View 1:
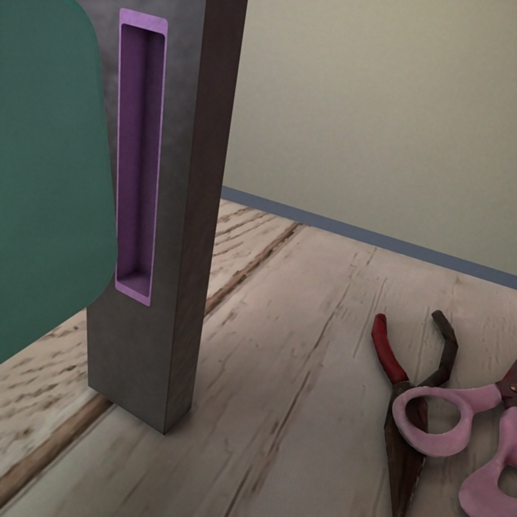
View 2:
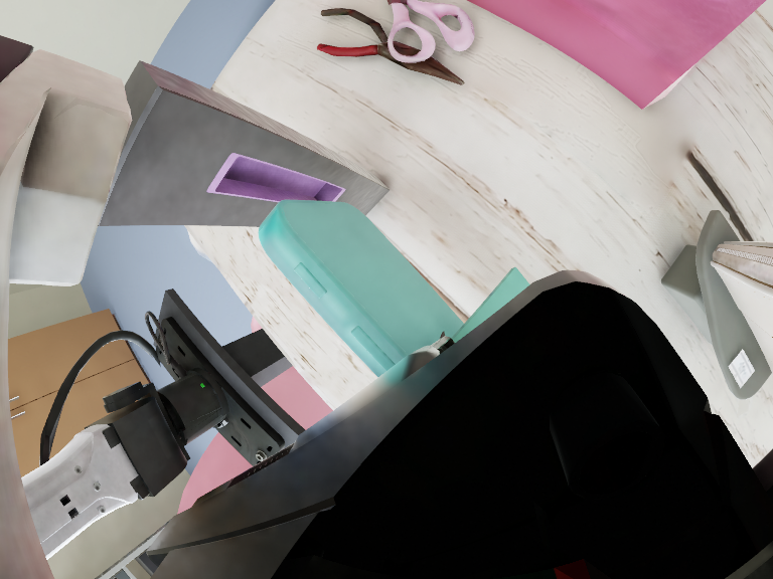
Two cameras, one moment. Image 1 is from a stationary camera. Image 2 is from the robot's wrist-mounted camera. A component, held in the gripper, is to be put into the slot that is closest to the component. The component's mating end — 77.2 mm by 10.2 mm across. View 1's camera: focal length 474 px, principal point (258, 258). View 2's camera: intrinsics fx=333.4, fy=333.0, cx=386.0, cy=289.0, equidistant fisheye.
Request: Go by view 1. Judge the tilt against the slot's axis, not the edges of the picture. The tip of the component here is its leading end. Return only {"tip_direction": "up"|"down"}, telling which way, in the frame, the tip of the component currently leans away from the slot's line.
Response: {"tip_direction": "up"}
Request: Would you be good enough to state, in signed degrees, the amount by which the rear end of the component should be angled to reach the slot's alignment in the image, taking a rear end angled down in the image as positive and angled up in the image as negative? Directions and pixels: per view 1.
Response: -5°
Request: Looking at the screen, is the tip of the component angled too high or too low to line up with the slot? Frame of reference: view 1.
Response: Too high
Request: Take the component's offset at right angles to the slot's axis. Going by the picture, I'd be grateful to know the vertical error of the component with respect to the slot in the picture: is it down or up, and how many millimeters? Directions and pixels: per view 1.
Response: Up, 9 mm
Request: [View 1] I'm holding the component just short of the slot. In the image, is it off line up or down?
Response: up
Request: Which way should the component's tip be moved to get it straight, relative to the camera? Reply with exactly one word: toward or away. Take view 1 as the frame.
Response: away
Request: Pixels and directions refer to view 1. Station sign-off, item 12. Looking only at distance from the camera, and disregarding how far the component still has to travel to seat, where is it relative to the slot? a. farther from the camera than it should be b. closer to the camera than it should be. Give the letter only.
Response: b
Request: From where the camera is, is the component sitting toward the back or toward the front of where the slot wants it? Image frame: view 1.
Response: front
